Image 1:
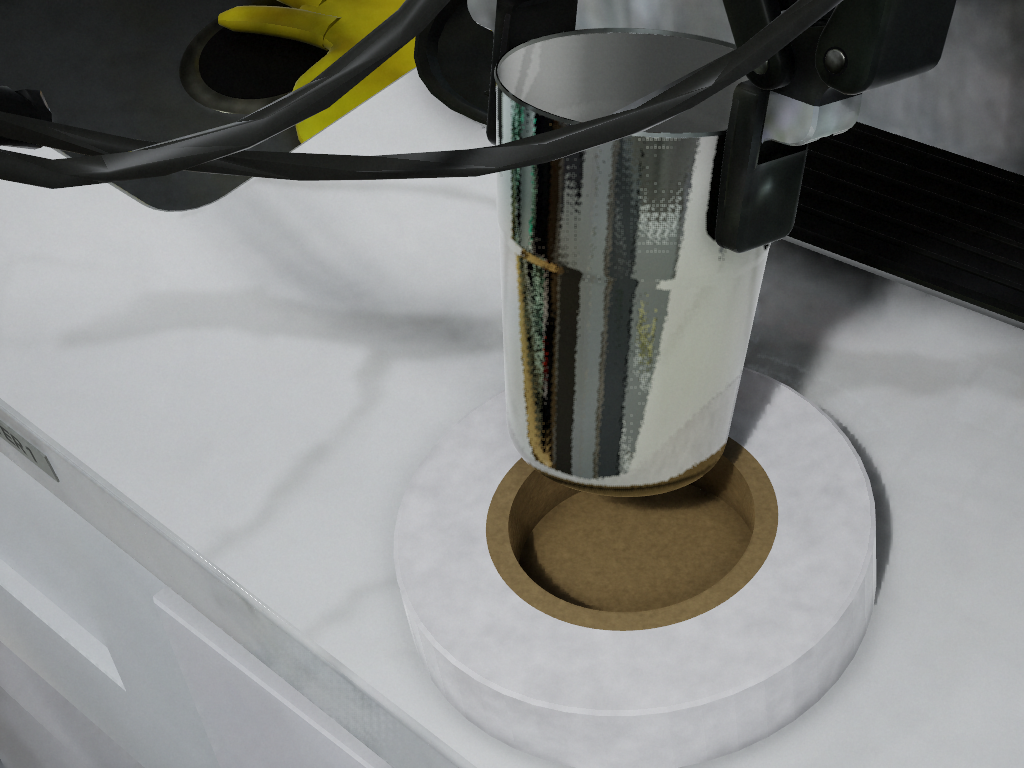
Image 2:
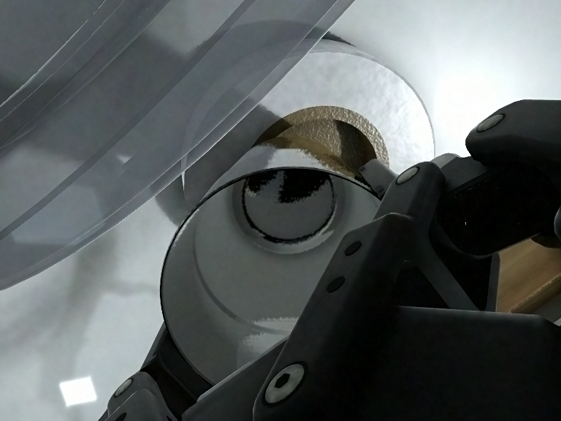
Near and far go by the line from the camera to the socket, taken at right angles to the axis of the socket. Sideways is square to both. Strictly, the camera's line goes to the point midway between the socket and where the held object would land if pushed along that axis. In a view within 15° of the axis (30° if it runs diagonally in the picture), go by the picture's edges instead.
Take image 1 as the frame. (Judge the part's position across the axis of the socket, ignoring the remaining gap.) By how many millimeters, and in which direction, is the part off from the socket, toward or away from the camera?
15 mm away from the camera
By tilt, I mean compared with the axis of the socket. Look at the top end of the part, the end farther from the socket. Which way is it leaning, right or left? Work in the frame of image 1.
Right
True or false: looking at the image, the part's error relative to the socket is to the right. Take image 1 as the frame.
False
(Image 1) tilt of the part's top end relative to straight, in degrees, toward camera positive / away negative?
-14°
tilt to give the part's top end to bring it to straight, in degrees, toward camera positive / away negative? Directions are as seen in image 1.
+14°
